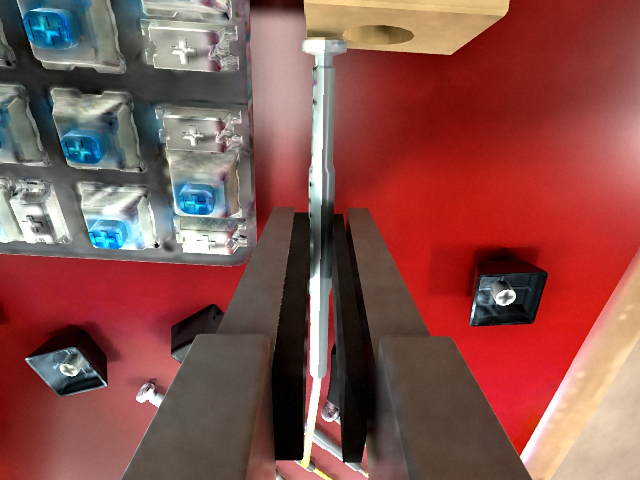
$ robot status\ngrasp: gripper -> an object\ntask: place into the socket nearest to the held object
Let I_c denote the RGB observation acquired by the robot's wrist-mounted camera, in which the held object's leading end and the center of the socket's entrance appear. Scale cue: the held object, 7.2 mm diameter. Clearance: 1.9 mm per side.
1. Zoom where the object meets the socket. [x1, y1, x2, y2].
[200, 0, 480, 280]
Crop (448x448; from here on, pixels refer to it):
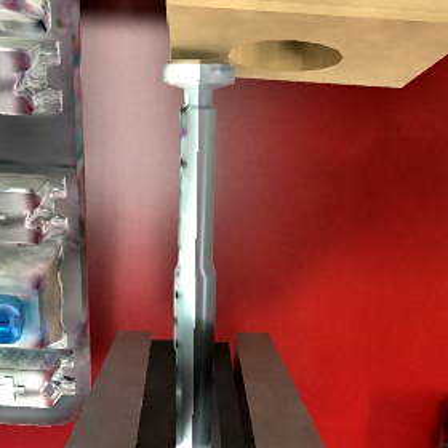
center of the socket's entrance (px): [285, 57]
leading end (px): [199, 60]
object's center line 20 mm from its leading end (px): [192, 261]
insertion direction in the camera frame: [0.06, -0.98, -0.20]
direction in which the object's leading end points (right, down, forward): [0.03, -0.91, -0.40]
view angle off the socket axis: 75°
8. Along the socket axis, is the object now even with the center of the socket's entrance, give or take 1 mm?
yes
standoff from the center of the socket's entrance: 0.7 mm
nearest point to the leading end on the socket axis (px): [284, 64]
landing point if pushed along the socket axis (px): [199, 52]
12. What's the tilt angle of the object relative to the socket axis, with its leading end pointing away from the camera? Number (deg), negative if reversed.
-12
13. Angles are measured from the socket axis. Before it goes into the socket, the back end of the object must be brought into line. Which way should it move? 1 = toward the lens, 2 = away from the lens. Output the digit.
1
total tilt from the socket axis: 12°
